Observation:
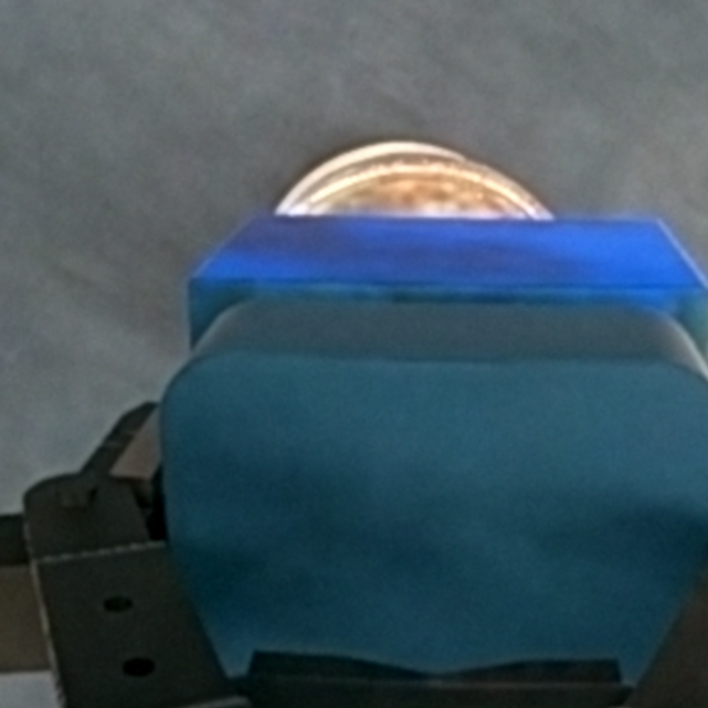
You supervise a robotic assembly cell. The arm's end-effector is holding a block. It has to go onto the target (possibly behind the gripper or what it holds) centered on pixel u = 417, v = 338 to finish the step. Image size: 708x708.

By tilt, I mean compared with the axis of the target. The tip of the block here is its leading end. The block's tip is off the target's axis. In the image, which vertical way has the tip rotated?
Up
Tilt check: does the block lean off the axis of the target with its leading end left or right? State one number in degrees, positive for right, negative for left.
+8
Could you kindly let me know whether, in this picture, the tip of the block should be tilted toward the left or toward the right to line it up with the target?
The tip should be tilted toward the left.
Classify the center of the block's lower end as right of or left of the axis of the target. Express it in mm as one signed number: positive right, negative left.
-1
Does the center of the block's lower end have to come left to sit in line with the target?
no
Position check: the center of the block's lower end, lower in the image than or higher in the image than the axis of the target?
higher
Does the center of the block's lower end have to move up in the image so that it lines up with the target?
no
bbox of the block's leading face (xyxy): [248, 212, 663, 581]
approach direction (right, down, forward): [-0.11, -0.10, 0.99]
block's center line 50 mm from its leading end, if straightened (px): x=505, y=551
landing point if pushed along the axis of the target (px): x=411, y=302
